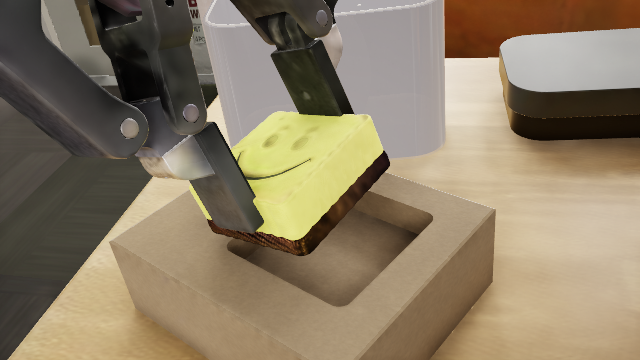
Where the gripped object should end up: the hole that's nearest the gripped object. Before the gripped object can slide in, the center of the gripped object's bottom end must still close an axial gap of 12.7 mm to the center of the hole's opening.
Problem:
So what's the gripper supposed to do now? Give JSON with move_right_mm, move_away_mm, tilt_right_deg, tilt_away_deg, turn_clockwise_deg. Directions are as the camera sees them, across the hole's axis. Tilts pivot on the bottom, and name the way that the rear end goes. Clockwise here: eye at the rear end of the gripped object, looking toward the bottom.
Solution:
{"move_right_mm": 8.7, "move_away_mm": -5.9, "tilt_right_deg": 14, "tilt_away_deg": -3, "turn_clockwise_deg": 1}
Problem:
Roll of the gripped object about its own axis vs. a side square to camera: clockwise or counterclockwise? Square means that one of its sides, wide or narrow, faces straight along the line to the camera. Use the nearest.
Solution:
counterclockwise
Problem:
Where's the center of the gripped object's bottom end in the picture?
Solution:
(300, 198)
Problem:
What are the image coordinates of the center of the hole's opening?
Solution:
(329, 231)
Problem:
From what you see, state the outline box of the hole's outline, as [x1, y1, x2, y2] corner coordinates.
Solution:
[221, 172, 437, 310]
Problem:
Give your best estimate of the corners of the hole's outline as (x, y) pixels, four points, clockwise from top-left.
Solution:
(221, 247), (319, 172), (437, 216), (342, 310)
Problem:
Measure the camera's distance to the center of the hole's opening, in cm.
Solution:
22.9 cm
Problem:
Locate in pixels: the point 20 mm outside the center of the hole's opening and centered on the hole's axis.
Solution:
(323, 187)
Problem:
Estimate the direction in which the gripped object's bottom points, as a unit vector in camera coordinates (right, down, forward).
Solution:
[0.37, 0.79, 0.49]
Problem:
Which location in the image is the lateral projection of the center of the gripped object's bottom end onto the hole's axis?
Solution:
(325, 203)
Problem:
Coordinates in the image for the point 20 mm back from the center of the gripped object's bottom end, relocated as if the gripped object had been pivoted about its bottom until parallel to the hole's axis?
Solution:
(292, 151)
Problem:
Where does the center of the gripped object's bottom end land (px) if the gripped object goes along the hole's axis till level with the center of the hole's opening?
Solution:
(304, 225)
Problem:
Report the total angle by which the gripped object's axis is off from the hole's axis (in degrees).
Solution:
15°
